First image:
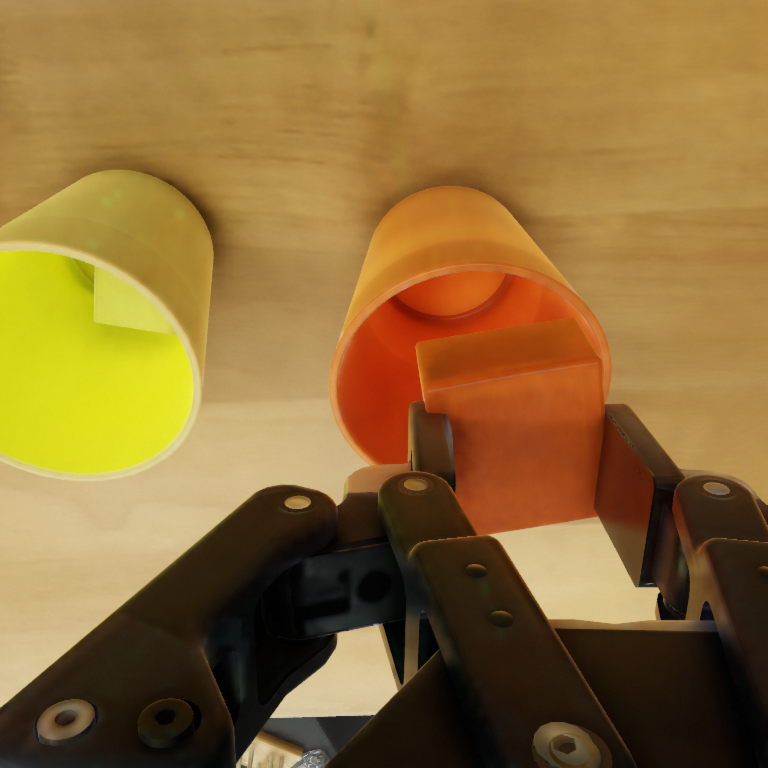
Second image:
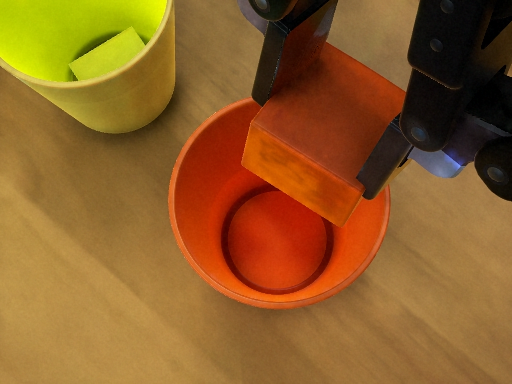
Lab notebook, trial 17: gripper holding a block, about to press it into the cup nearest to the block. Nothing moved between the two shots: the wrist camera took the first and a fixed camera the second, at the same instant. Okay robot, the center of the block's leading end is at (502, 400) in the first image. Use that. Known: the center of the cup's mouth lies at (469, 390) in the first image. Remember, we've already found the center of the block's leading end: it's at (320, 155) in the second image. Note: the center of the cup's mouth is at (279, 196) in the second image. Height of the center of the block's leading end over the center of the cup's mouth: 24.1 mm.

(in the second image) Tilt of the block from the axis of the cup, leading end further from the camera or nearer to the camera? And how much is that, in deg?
11° nearer
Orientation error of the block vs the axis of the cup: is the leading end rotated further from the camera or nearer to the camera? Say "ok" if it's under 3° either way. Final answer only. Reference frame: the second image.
nearer
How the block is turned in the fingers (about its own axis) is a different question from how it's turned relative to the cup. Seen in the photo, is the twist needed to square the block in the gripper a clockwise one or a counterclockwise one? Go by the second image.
It's a clockwise twist.
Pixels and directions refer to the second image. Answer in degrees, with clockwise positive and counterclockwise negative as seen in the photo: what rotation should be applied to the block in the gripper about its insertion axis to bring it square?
+10°
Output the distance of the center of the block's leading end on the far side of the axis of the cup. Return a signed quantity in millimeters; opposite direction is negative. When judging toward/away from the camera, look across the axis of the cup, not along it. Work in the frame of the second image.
9.0
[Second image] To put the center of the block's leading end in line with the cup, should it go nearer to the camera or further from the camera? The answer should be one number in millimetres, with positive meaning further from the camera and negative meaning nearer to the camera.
-9.0
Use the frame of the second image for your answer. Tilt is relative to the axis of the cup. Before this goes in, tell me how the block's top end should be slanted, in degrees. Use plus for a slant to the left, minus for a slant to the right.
+7°
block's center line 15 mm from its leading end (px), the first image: (512, 426)
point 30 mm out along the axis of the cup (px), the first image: (482, 461)
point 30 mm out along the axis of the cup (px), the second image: (280, 172)
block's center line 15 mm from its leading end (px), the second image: (330, 132)
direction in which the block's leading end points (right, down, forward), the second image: [-0.12, 0.41, 0.91]
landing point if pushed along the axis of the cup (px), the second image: (315, 176)
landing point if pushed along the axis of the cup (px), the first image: (490, 346)
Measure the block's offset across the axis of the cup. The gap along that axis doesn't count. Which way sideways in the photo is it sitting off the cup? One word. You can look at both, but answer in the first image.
right
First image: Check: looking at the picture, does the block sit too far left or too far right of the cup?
Too far right
